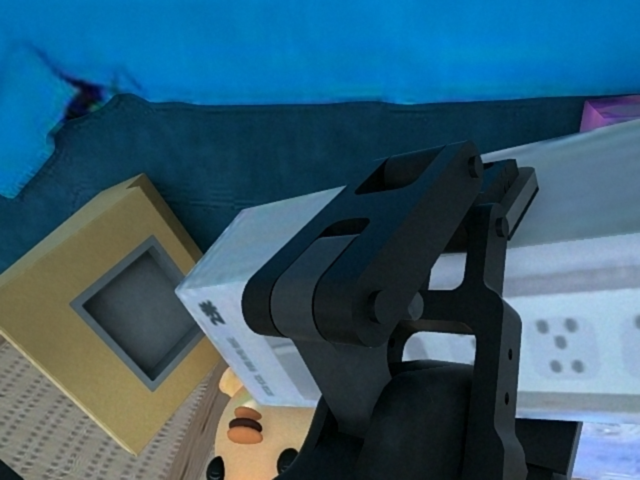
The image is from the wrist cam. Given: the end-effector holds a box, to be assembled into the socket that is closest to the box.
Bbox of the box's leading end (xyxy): [171, 209, 303, 406]

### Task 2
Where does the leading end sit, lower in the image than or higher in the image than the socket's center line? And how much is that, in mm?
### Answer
13 mm higher

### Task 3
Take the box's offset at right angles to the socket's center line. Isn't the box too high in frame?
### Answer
Yes

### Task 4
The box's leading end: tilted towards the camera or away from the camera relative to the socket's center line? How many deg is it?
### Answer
11° towards
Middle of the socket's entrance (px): (152, 313)
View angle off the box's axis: 50°

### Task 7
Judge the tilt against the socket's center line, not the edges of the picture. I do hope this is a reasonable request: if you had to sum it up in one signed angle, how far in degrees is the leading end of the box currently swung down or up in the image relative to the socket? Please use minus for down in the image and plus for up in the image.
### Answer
-10°

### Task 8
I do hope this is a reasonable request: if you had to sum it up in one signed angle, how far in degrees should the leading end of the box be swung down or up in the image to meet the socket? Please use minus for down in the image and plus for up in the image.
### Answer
+10°
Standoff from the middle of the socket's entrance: 139 mm
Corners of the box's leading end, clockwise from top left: (240, 209), (303, 315), (257, 406), (171, 291)
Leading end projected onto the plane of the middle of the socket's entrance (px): (131, 291)
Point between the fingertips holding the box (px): (534, 288)
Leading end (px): (249, 305)

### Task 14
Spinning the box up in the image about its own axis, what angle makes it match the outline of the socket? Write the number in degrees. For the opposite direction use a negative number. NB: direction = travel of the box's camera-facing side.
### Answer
0

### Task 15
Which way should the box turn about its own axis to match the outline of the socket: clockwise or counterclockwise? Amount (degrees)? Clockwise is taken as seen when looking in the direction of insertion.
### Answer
0°

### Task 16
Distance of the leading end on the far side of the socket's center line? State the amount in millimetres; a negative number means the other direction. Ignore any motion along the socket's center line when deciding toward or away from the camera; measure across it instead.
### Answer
-20

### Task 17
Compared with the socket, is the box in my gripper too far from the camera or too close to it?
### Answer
It's too close to the camera.
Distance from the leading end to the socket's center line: 24 mm
